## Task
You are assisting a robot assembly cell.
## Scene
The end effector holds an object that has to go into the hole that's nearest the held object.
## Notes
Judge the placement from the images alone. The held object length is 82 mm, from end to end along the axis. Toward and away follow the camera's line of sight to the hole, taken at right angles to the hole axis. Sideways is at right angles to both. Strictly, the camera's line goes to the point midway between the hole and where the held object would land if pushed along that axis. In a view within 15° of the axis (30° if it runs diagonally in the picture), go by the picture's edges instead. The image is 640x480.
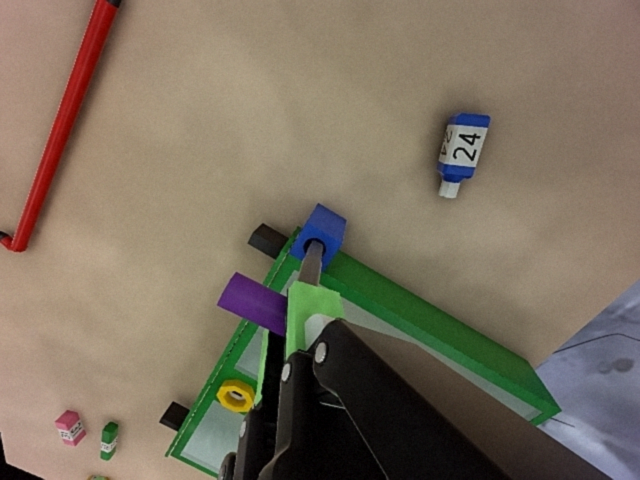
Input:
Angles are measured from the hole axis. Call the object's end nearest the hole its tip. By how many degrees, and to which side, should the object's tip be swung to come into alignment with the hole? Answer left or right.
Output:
4 degrees, right

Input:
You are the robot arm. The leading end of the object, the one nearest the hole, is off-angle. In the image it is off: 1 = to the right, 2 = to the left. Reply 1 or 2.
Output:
2

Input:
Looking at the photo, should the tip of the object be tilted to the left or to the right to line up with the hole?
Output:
To the right.

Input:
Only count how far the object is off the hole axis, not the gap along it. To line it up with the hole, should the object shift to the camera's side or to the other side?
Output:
the other side

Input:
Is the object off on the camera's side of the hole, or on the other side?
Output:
the camera's side

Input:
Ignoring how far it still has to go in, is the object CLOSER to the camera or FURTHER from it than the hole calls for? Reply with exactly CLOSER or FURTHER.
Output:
CLOSER
